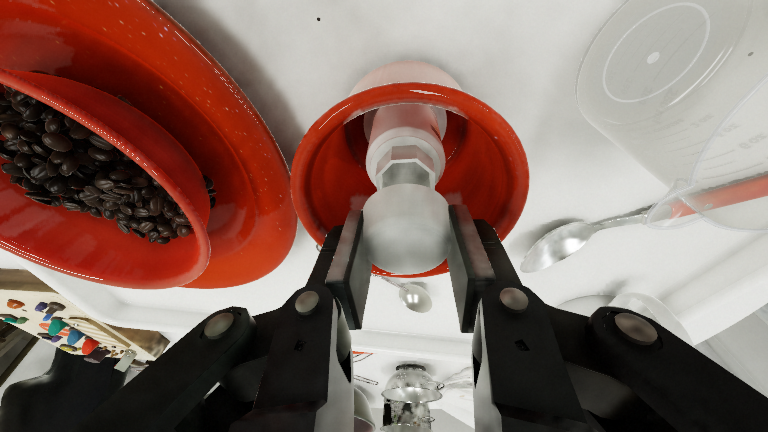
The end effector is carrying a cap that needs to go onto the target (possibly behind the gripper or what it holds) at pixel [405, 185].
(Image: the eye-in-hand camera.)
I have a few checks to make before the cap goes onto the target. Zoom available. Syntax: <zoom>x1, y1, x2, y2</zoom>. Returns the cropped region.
<zoom>320, 80, 500, 260</zoom>
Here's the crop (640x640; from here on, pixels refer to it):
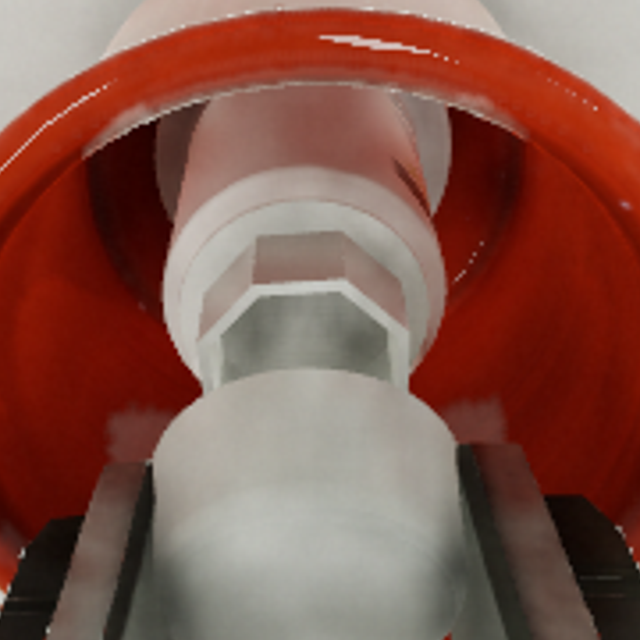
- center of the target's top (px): [305, 376]
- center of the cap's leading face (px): [304, 488]
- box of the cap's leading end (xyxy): [151, 368, 461, 581]
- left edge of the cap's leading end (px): [151, 490]
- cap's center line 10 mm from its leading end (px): [306, 563]
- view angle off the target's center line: 34°
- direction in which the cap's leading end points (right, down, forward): [0.04, -0.73, 0.68]
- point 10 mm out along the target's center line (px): [306, 427]
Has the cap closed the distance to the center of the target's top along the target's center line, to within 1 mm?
no
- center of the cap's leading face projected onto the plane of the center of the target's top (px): [303, 387]
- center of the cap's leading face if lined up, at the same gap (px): [306, 476]
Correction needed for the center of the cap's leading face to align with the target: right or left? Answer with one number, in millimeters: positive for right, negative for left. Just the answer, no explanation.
0
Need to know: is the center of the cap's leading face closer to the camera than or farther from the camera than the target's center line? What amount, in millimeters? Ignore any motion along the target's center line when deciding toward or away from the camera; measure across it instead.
2 mm farther
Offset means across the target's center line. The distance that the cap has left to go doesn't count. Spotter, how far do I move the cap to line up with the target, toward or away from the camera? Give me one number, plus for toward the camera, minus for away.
+2 mm
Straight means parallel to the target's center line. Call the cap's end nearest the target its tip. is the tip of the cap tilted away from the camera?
no
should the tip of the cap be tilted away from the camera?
yes
